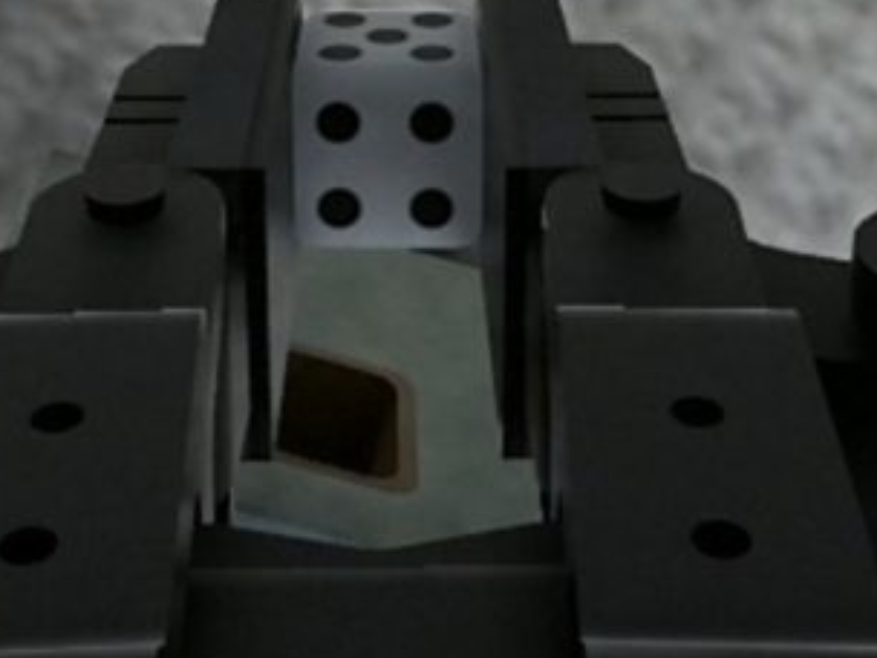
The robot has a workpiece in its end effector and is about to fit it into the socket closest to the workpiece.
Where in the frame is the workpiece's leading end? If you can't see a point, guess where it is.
[388, 210]
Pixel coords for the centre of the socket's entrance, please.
[294, 400]
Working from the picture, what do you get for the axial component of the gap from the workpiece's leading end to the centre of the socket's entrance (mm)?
23 mm
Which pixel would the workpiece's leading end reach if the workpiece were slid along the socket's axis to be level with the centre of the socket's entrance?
[311, 451]
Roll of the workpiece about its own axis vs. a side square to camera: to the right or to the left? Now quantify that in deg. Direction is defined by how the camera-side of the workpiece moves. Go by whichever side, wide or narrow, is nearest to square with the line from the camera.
left, 2°
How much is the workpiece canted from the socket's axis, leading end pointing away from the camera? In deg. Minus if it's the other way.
8
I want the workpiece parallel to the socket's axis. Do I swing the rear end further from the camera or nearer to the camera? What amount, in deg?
further, 8°
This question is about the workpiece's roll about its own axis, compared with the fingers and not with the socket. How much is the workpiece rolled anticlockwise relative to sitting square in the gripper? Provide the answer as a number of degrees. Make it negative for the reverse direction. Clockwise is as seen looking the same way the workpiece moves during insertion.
-1
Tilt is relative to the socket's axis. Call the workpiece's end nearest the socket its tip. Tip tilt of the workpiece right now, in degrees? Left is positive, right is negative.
-17°
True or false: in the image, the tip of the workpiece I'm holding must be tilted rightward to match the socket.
False
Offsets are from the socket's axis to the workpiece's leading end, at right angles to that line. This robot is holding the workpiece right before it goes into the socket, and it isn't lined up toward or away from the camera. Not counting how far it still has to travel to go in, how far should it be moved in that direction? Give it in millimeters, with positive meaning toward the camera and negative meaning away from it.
-8 mm
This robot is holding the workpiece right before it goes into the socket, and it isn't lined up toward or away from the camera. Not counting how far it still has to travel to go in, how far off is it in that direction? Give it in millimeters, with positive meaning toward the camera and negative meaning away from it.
+8 mm
